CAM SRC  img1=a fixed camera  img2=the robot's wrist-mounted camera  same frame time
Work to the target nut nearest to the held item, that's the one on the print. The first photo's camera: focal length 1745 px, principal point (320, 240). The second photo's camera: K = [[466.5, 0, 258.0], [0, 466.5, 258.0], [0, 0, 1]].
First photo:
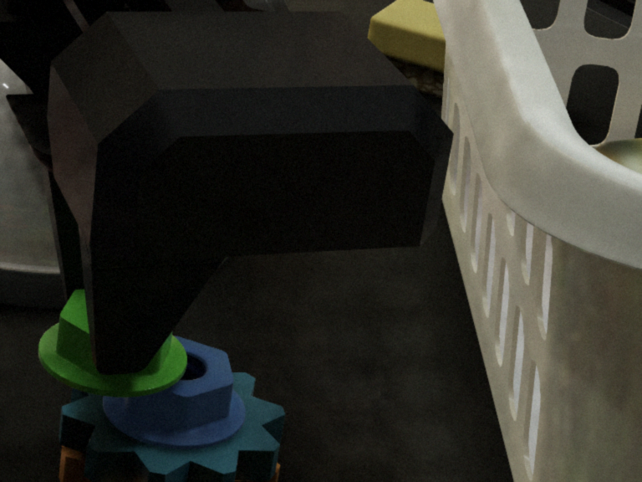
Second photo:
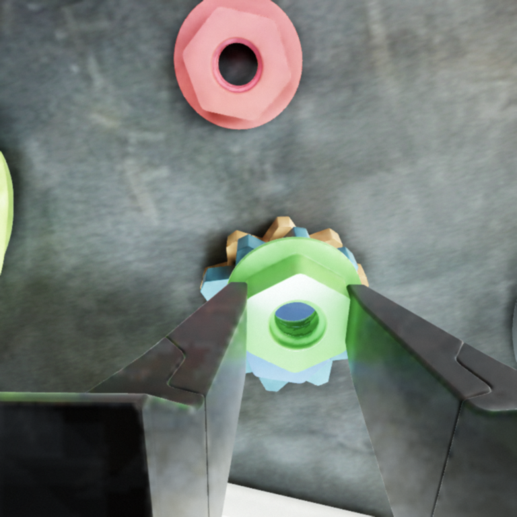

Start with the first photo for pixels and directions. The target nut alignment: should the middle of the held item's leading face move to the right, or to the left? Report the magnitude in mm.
Right, 15.5 mm

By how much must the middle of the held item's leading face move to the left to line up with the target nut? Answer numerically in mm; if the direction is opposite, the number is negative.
-15.5

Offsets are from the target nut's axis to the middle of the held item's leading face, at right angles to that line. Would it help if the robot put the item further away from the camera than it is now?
Yes

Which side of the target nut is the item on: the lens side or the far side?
the lens side

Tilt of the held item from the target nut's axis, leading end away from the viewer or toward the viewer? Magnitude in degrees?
0°
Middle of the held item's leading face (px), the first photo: (112, 358)
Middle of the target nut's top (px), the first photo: (179, 364)
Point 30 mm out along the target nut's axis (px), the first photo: (195, 251)
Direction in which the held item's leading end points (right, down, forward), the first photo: [-0.16, 0.88, 0.44]
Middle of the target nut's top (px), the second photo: (288, 345)
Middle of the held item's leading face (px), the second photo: (293, 298)
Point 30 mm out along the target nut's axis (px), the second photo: (297, 430)
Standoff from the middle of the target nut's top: 2.7 mm
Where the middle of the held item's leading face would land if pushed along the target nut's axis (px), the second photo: (292, 293)
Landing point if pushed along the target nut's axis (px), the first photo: (111, 368)

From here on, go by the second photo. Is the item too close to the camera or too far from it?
Too close

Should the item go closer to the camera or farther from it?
Farther
